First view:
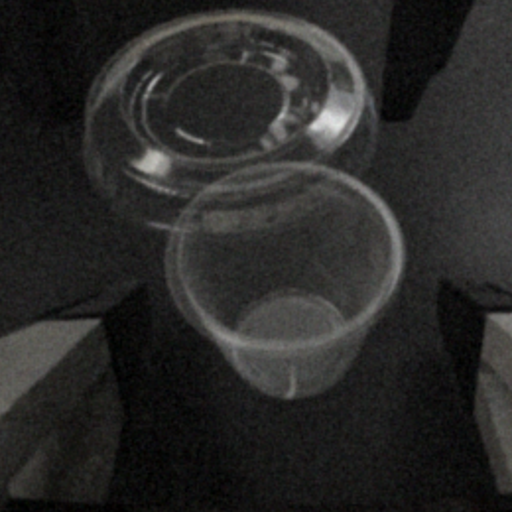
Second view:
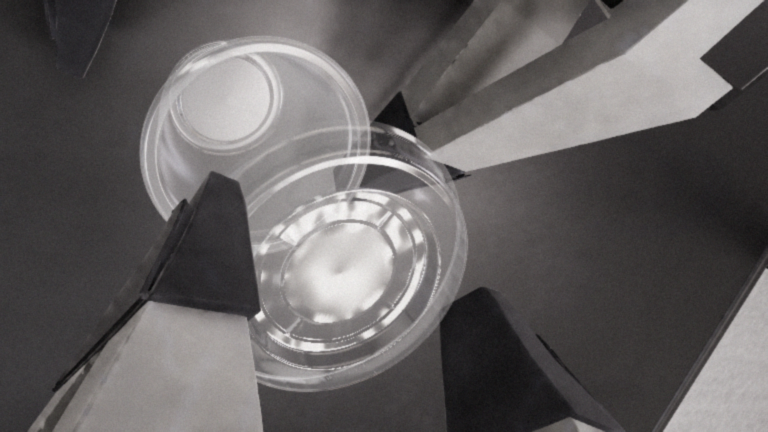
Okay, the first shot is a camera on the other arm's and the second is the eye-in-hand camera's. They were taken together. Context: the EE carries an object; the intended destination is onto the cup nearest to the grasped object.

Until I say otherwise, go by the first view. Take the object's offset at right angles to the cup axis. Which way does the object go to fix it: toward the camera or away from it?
Toward the camera, 6 mm.

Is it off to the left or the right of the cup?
left

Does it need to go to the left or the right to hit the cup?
right

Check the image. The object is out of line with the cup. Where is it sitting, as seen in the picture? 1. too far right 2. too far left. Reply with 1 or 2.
2
